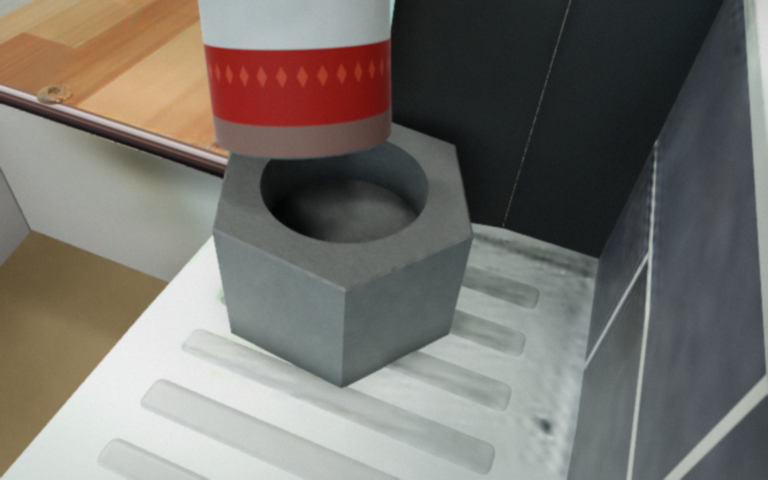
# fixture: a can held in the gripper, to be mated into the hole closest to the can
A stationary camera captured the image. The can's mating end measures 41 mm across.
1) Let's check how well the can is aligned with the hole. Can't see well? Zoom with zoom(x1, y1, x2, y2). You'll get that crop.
zoom(100, 0, 490, 390)
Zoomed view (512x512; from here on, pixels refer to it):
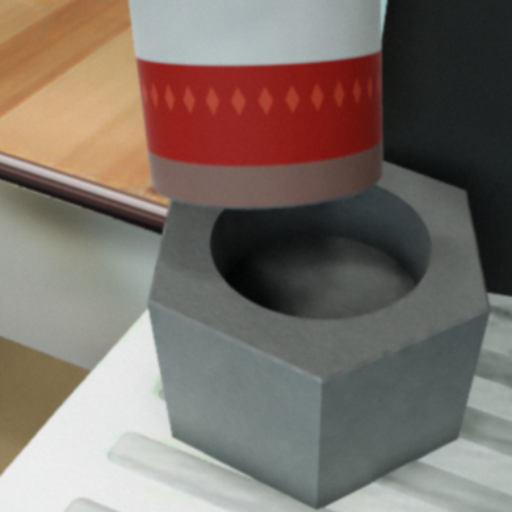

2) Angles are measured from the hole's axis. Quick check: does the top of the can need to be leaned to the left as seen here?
No.

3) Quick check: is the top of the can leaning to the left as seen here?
Yes.

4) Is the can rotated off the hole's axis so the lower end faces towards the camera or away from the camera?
Towards

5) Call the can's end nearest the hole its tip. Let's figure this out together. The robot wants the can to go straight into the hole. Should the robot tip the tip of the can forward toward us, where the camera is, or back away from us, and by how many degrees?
Back away from us, 22.0 degrees.

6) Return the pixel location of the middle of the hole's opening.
(322, 239)

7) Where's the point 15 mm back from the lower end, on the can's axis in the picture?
(263, 92)

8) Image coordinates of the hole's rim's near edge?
(324, 319)

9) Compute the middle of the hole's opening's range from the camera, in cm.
15.5 cm

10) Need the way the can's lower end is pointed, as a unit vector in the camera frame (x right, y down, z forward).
[0.01, 0.91, 0.41]

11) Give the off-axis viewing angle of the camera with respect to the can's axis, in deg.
75.7°

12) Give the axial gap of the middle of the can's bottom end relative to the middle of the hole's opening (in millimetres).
14.0 mm

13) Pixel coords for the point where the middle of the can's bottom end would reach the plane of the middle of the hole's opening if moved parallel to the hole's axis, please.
(270, 237)
